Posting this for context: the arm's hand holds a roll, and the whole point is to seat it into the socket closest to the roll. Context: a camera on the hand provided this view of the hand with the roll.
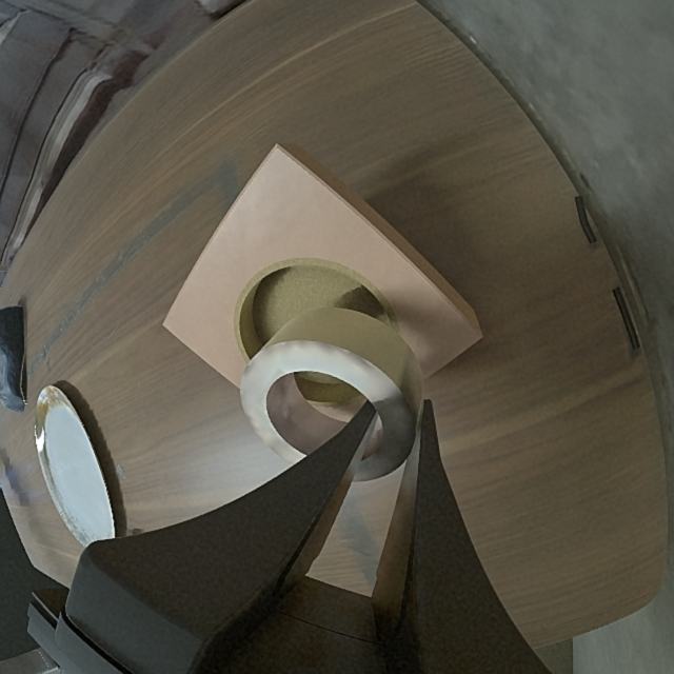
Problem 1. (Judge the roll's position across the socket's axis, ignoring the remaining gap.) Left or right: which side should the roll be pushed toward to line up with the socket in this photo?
left

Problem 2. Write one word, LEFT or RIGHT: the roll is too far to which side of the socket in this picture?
RIGHT

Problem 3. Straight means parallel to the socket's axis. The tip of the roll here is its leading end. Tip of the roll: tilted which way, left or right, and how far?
8° to the right

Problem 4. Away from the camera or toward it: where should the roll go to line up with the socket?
Toward it

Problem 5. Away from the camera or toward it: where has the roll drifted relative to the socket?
Away from it

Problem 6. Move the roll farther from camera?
No
